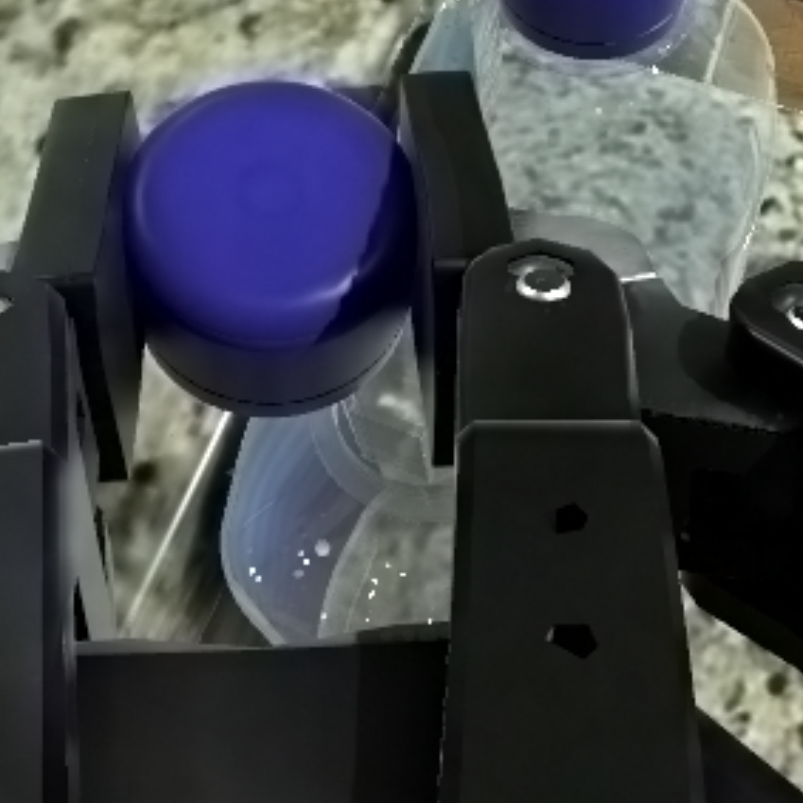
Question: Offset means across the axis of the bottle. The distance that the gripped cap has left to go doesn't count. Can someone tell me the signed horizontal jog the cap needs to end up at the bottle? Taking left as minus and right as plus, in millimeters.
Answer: +14.4 mm
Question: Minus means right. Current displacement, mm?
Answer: 14.4 mm
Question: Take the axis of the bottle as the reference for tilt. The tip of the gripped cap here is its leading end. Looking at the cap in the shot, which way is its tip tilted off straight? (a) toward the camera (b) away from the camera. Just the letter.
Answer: b
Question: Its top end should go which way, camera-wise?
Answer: Away from the camera.
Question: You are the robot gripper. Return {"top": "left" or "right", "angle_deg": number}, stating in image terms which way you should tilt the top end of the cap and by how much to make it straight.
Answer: {"top": "left", "angle_deg": 10}
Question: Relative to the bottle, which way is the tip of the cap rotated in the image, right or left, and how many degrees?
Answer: Left, 10 degrees
